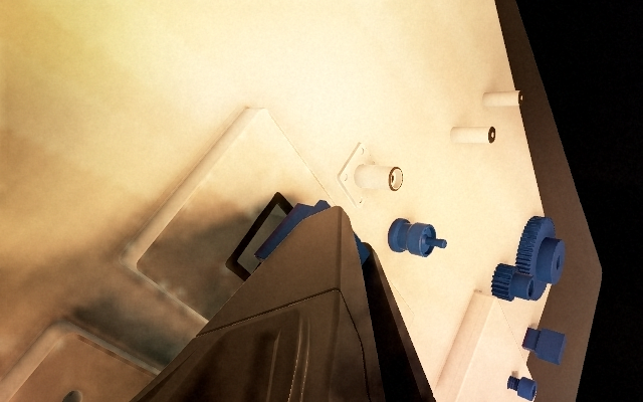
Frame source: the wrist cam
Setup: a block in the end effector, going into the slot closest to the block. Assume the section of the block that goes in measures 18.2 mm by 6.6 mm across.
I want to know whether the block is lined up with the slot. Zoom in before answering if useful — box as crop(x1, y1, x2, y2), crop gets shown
crop(220, 190, 360, 330)
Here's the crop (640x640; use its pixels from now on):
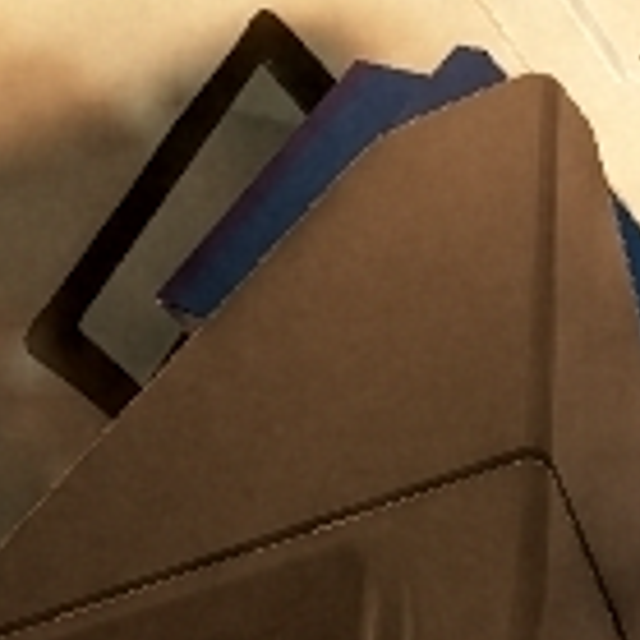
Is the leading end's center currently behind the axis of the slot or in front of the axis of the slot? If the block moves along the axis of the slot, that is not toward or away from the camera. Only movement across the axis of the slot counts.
Behind
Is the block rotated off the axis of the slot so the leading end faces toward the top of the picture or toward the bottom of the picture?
Up
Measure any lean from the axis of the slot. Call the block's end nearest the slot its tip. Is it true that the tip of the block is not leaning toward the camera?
Yes
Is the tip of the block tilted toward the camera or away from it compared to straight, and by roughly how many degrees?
Away from the camera, 8°
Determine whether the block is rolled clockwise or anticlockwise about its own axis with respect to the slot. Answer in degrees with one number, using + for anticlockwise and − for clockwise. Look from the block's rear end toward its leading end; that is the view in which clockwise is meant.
-3
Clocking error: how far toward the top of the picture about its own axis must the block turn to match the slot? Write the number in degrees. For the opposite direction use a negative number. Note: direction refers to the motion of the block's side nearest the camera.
-3
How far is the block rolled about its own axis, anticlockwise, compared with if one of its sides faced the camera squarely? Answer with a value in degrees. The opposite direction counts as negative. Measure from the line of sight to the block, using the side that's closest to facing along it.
-25
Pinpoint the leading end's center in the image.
(291, 211)
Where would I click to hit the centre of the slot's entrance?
(209, 223)
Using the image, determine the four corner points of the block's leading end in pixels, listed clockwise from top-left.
(357, 58), (417, 133), (223, 369), (153, 297)
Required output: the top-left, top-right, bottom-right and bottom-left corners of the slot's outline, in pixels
(264, 55), (329, 132), (152, 397), (74, 326)
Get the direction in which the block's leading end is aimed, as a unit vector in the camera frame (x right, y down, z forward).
[-0.62, -0.12, 0.78]
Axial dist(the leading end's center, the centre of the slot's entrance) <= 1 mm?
No
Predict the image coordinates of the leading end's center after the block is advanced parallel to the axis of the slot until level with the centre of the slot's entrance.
(239, 198)
